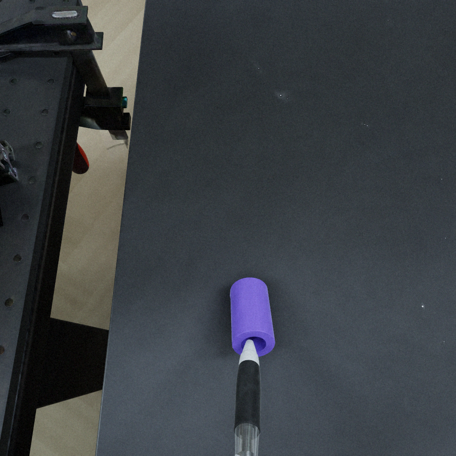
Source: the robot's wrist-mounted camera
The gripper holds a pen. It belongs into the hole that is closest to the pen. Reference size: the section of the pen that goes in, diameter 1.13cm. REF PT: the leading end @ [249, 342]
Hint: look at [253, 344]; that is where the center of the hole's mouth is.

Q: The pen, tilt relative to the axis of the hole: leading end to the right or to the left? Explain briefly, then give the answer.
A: Leading end at [249, 342]
50 mm back along its center line: [247, 424]
If it were straight, that would be at [257, 439]
The difference has a component of 8.5 px to the left
At about 2.36 px/mm, that's 8.5 / 2.36 = 3.6 mm
Its back end leans asin(3.6 / 50) = 4° that way, so its leading end points to the right
=> right
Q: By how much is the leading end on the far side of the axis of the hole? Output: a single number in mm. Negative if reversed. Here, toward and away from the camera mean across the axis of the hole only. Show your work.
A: Leading end at [249, 342], hole at [253, 344]
Gap along the axis ≈ 1.3 mm
Pushed straight in, it lands at [249, 339]
Its miss has a component of 5.0 px nearer to the camera
Scale that way ≈ 1.14 px/mm
Offset = 5.0 / 1.14 = 4.4 mm
=> -4.4
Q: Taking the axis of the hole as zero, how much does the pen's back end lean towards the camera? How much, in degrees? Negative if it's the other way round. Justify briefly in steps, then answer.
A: If it were straight, the pen would be seen about 53° from end-on
It's seen about 41° from end-on
Its back end leans 53 - 41 = 12° nearer to the camera, so its leading end points further from the camera
=> 12
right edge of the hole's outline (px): [266, 343]
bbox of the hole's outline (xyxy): [240, 336, 266, 352]
